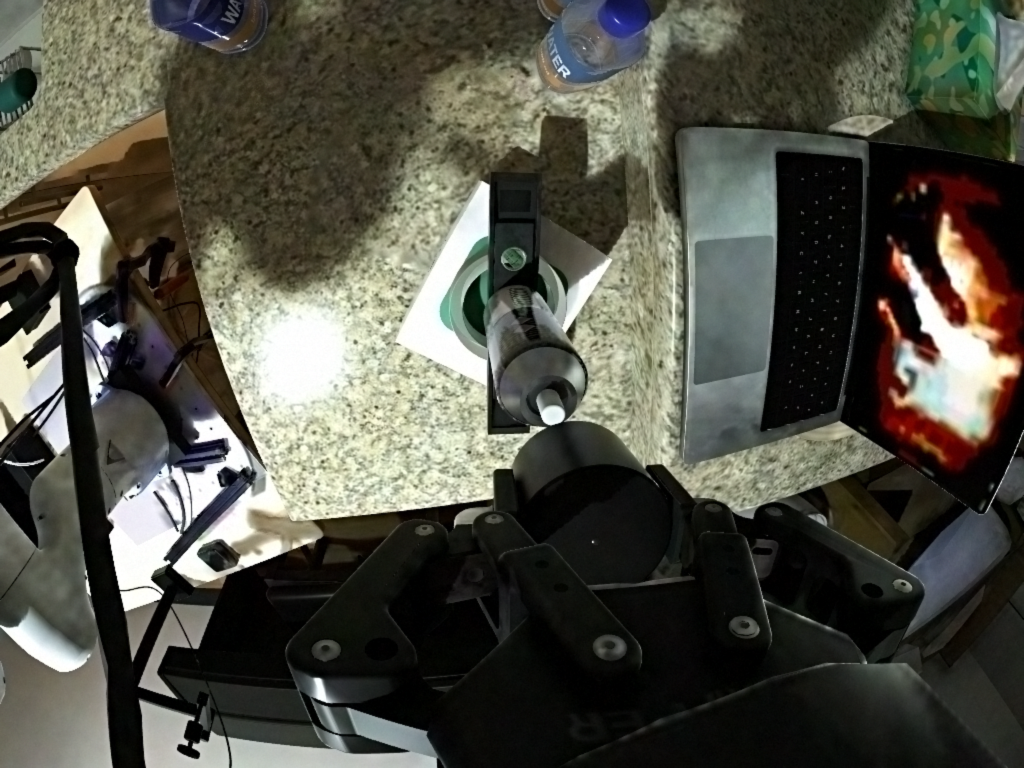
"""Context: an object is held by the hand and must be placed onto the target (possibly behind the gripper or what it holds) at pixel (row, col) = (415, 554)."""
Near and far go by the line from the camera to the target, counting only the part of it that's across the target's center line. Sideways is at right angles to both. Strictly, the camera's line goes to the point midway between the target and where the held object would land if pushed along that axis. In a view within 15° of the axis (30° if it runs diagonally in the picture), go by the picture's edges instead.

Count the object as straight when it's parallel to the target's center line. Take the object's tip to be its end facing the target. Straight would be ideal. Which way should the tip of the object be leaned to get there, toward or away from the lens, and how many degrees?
Toward the lens, 16°

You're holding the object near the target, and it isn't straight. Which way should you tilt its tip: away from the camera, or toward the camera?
toward

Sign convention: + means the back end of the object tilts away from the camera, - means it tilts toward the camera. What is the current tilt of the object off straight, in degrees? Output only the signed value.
-16

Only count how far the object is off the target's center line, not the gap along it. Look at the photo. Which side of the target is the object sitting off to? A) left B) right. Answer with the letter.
A

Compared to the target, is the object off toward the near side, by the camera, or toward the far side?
Toward the far side, 3.8 mm.

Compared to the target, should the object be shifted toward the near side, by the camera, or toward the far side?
Toward the near side, 3.8 mm.
